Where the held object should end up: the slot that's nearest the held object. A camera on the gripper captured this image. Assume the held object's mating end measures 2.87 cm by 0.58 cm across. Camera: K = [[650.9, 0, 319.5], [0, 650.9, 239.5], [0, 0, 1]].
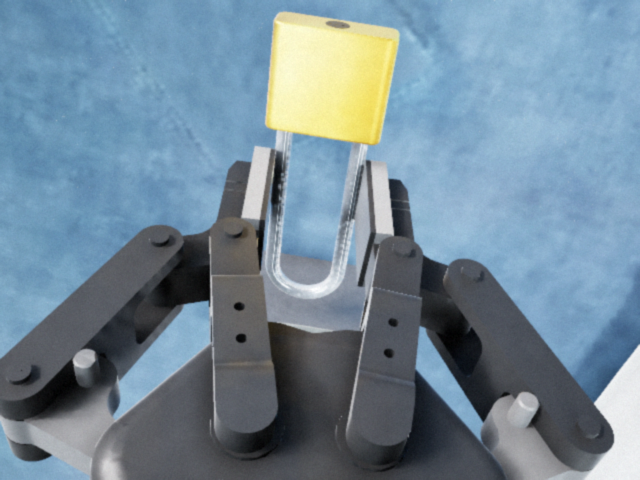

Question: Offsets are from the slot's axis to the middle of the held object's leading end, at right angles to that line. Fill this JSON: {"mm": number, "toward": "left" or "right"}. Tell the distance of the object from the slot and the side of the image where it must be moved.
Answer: {"mm": 8.1, "toward": "right"}
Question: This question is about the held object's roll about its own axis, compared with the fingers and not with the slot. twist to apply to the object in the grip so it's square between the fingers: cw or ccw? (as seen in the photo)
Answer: ccw
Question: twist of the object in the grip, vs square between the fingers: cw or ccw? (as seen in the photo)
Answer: cw
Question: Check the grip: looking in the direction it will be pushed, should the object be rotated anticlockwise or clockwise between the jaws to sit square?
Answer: It should be rotated anticlockwise between the jaws.
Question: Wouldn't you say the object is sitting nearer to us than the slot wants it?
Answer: No
